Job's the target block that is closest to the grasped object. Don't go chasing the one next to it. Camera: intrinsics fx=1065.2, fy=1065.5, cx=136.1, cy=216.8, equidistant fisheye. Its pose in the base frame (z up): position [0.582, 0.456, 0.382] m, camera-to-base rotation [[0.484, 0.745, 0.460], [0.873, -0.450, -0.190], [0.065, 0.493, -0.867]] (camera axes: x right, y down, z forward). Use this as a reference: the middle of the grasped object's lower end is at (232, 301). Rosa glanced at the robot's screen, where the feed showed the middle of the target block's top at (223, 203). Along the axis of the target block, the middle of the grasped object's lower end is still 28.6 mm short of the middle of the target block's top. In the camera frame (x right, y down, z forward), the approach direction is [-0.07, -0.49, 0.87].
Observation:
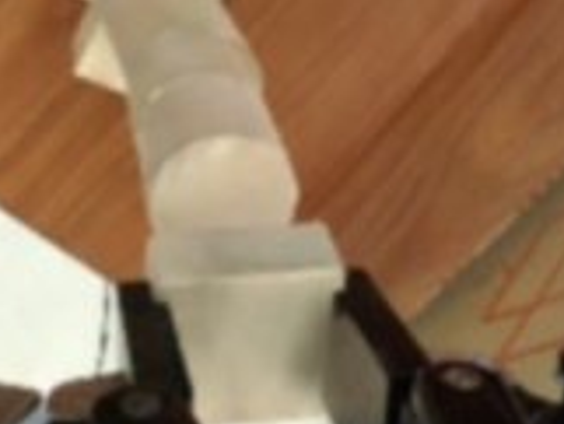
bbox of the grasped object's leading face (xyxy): [143, 219, 324, 377]
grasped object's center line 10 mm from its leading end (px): (242, 337)
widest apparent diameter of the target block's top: 152 px
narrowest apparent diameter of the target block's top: 131 px
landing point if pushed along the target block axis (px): (211, 217)
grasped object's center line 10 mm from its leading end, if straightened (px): (241, 337)

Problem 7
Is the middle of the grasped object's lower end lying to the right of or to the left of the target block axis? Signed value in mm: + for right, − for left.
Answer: -2.9

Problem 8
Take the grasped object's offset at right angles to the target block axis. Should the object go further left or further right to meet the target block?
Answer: right

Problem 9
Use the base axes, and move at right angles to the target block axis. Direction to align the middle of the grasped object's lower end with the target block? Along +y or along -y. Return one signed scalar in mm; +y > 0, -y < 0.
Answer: 3.3

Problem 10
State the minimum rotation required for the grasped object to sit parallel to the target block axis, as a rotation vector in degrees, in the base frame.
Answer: [0, -2, 0]

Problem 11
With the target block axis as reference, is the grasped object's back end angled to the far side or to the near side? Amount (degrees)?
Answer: far side, 1°

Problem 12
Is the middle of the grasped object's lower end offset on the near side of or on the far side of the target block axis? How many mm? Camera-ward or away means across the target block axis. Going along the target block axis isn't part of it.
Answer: far side, 2.3 mm

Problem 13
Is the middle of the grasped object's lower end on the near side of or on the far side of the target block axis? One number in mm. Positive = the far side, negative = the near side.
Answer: 2.3

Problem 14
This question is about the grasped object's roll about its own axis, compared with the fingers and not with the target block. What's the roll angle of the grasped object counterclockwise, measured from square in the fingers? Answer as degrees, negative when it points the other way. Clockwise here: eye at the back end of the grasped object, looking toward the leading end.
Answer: 1

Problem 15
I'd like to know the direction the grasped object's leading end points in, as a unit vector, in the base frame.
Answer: [-0.03, -0.01, -1.00]

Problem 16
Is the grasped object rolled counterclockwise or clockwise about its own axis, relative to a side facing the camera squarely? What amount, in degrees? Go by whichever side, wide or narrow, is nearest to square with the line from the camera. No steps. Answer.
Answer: clockwise, 14°

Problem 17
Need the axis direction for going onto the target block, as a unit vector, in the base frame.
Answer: [0.00, 0.00, -1.00]

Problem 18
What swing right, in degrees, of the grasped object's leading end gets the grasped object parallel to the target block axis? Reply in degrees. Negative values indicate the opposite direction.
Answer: 1
